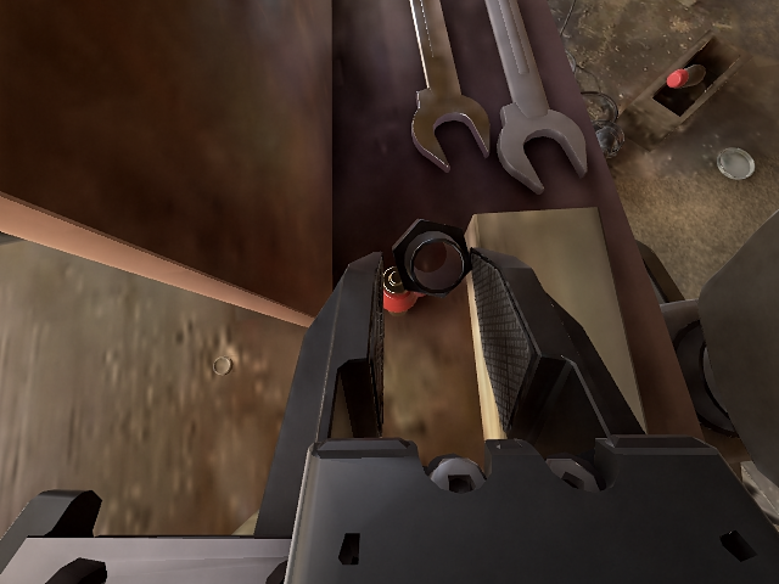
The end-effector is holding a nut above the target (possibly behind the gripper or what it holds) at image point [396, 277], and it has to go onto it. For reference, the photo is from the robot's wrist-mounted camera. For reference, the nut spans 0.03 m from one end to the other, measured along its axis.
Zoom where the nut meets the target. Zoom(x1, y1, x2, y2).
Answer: zoom(360, 150, 520, 310)
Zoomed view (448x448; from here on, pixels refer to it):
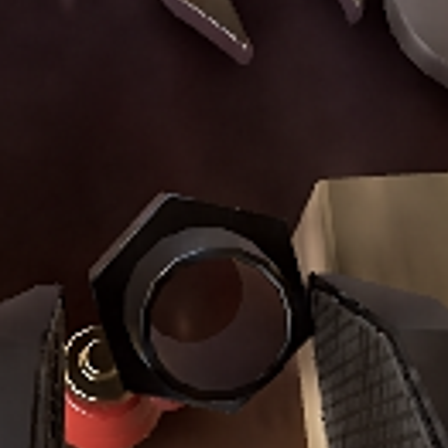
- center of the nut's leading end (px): [190, 290]
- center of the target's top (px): [101, 355]
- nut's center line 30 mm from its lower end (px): [218, 326]
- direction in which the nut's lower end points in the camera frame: [0.02, -0.22, 0.98]
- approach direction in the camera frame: [0.03, 0.24, 0.97]
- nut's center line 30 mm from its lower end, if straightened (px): [214, 177]
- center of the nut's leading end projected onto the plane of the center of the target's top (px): [184, 316]
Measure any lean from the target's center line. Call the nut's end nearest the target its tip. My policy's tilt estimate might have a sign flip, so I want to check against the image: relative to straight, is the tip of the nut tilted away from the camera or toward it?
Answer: The tip is tilted away from the camera.
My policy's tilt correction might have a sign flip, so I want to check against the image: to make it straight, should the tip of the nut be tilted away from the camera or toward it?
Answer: The tip should be tilted toward the camera.
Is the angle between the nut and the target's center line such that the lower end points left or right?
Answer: left
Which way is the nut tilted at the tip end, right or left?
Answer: Left
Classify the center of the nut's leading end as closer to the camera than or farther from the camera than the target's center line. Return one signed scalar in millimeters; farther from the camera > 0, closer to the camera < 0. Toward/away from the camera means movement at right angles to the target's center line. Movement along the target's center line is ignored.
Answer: 6.4
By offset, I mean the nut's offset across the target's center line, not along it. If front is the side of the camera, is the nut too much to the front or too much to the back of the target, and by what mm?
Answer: Too much to the back, 6.4 mm.
